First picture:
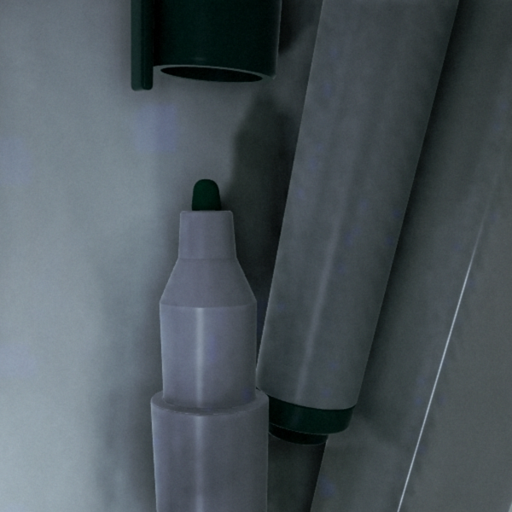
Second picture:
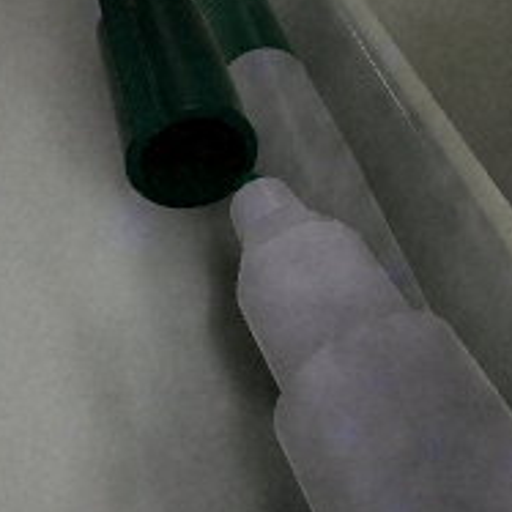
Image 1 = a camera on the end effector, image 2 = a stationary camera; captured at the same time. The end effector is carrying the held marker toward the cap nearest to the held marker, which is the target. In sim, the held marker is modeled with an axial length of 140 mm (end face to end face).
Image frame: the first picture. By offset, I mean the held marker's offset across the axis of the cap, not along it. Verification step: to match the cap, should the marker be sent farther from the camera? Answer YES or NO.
YES
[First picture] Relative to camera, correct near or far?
Far
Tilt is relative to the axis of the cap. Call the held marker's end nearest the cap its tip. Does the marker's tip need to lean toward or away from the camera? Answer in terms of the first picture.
It needs to lean toward the camera.
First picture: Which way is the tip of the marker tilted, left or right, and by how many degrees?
Left, 4 degrees
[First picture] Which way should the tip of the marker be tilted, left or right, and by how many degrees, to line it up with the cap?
Right, 4 degrees
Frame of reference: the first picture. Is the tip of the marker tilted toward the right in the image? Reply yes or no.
no
